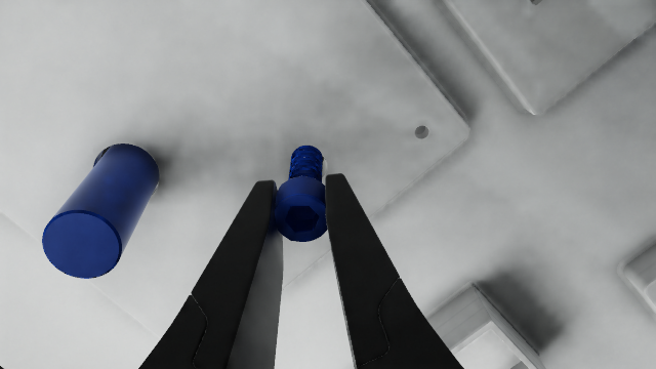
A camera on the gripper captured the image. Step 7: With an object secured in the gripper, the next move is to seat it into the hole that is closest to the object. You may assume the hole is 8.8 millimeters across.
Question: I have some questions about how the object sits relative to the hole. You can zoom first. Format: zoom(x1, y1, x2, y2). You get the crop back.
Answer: zoom(240, 70, 410, 240)
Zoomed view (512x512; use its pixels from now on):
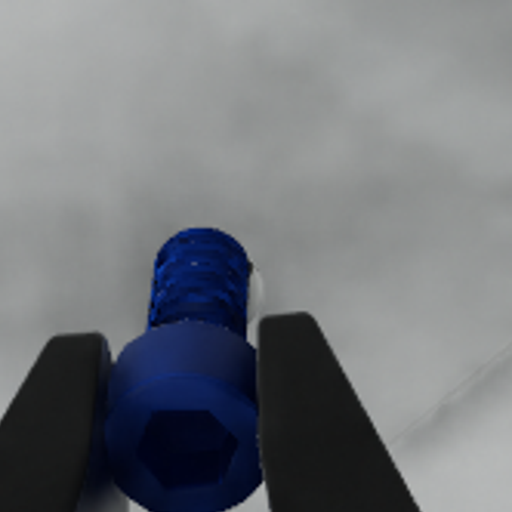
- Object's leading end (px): (202, 266)
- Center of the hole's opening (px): (212, 293)
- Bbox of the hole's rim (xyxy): [164, 247, 261, 338]
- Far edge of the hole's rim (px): (218, 338)
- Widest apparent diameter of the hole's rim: 98 px
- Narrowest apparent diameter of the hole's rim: 91 px
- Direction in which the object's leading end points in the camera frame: [0.01, -0.50, 0.86]
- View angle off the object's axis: 28°
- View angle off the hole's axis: 20°
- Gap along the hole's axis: 10.0 mm
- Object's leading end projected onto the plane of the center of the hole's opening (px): (197, 229)
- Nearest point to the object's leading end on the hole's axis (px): (218, 333)
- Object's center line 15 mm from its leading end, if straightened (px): (210, 330)

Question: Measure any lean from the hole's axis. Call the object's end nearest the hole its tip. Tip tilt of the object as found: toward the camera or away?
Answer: As found, the tip is tilted 8° toward the camera.

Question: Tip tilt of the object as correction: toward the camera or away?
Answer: As correction, the tip should be tilted 8° away from the camera.

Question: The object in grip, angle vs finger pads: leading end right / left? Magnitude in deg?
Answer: 0°

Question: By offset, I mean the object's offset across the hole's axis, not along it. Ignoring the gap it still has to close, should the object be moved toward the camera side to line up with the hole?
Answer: No

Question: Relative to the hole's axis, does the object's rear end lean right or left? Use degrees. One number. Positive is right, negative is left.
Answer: -6

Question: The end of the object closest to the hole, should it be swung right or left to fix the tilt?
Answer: It should be swung left.
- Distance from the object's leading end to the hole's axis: 6.3 mm
